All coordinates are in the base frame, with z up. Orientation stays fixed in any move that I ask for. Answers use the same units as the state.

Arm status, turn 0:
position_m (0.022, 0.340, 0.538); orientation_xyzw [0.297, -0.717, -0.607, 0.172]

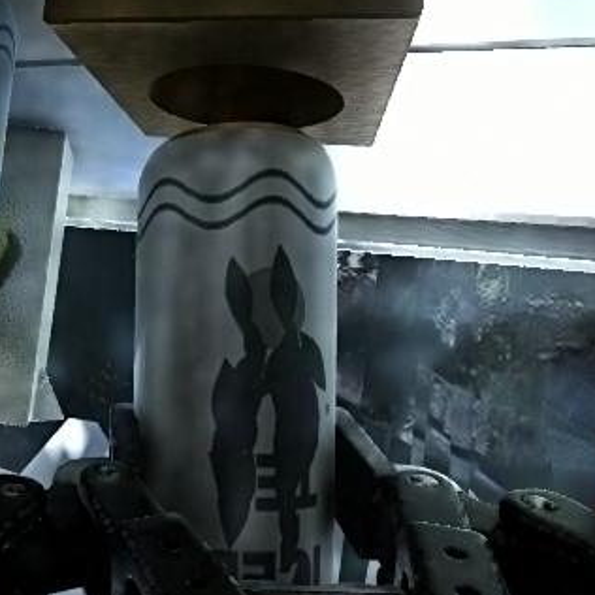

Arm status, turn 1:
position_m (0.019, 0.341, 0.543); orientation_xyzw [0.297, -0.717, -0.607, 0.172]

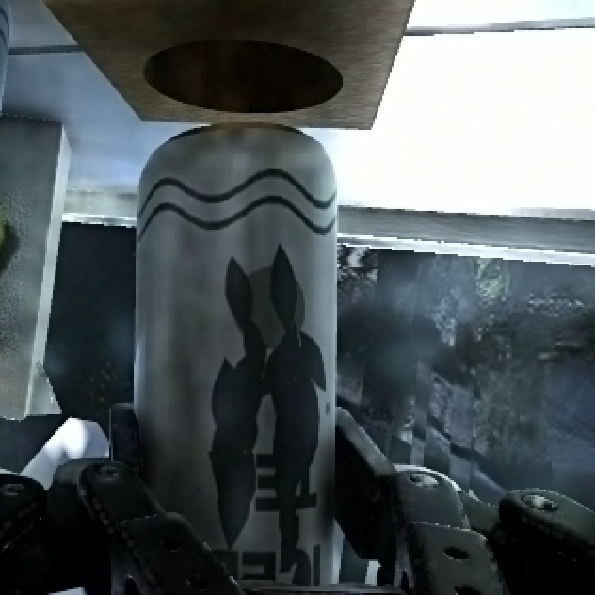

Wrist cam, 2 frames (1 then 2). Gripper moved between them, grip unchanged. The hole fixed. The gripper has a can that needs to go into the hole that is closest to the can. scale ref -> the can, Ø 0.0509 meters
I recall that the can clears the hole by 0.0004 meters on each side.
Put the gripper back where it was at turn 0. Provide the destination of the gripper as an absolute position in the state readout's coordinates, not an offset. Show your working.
Now at (0.019, 0.341, 0.543)
Move by (0.003, -0.001, -0.005)
x: 0.019 + 0.003 = 0.022
y: 0.341 - 0.001 = 0.340
z: 0.543 - 0.005 = 0.538
=> (0.022, 0.340, 0.538)
